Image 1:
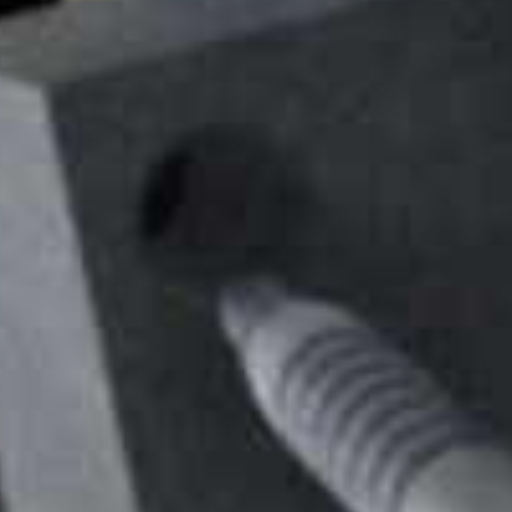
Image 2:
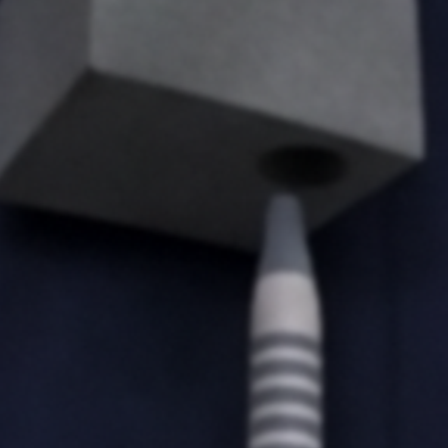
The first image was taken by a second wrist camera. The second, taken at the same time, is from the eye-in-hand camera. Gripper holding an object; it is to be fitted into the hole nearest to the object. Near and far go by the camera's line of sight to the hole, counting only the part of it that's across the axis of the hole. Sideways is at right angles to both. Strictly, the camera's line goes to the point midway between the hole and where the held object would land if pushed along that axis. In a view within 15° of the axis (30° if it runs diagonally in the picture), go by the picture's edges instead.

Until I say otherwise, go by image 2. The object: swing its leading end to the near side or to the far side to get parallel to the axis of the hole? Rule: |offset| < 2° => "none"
Near side
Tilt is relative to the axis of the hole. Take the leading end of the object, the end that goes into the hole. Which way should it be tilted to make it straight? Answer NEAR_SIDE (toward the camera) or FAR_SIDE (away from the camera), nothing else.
NEAR_SIDE
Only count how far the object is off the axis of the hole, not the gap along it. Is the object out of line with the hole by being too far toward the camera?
Yes
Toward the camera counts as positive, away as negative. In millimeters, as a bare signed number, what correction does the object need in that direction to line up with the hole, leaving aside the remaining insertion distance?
-4.6
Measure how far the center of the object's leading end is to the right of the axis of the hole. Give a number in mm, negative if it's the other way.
-2.6
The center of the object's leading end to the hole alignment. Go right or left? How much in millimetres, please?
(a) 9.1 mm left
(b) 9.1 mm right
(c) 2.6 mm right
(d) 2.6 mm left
c
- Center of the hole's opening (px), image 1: (228, 215)
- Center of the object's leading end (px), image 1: (245, 303)
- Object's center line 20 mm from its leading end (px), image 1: (324, 378)
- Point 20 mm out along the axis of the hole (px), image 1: (335, 253)
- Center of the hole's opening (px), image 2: (303, 167)
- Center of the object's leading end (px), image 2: (284, 198)
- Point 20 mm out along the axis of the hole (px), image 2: (304, 291)
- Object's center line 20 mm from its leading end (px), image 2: (285, 320)
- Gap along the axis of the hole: 7.6 mm
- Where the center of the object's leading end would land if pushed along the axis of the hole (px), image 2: (284, 151)
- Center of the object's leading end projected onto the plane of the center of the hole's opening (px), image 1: (207, 287)
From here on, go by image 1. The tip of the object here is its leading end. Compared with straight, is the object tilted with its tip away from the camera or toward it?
It's tilted with its tip away from the camera.
